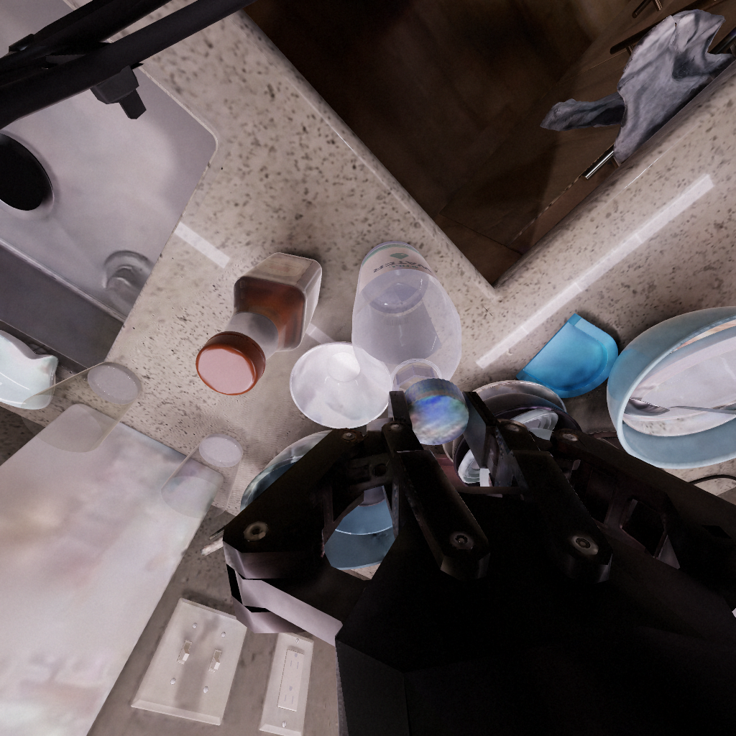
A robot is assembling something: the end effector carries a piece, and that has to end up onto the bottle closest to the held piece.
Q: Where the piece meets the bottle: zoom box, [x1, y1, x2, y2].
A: [390, 330, 510, 450]
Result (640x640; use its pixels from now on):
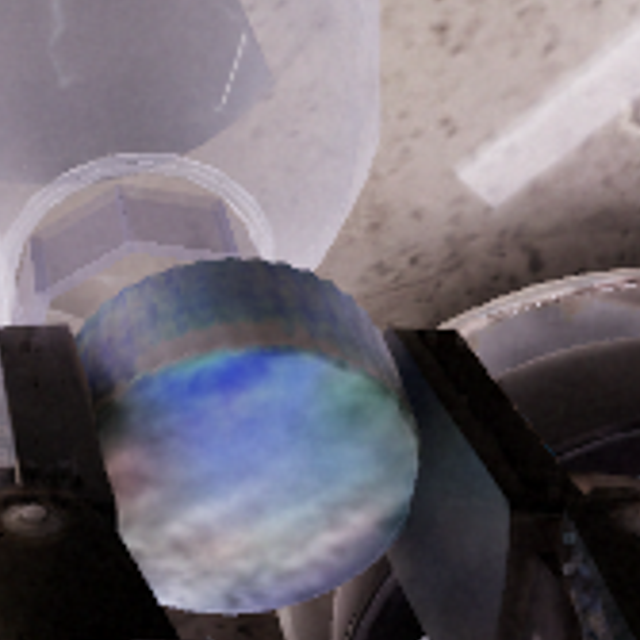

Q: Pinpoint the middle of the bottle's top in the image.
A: [153, 355]

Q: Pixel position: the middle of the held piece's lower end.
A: [219, 394]

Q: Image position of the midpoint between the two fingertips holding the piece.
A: [215, 418]

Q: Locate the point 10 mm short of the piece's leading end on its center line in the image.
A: [236, 461]

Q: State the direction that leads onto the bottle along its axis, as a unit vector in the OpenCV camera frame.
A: [0.01, -0.51, 0.86]

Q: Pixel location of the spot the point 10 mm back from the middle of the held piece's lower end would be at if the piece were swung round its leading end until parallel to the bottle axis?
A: [237, 459]

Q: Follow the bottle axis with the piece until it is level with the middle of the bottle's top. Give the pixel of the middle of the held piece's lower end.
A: [213, 372]

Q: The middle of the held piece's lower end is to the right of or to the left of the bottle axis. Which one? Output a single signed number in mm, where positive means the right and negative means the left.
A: 5.4

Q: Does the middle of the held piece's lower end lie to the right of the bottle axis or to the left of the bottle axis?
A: right

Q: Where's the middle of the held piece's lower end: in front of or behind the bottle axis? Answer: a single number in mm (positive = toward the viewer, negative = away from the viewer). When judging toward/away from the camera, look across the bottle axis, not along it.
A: -3.7

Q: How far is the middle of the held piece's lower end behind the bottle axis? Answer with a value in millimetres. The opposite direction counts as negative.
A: 3.7

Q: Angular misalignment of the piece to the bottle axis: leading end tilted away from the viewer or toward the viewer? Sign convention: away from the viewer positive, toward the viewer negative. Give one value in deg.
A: -1

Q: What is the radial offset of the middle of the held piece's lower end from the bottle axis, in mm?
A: 6.5
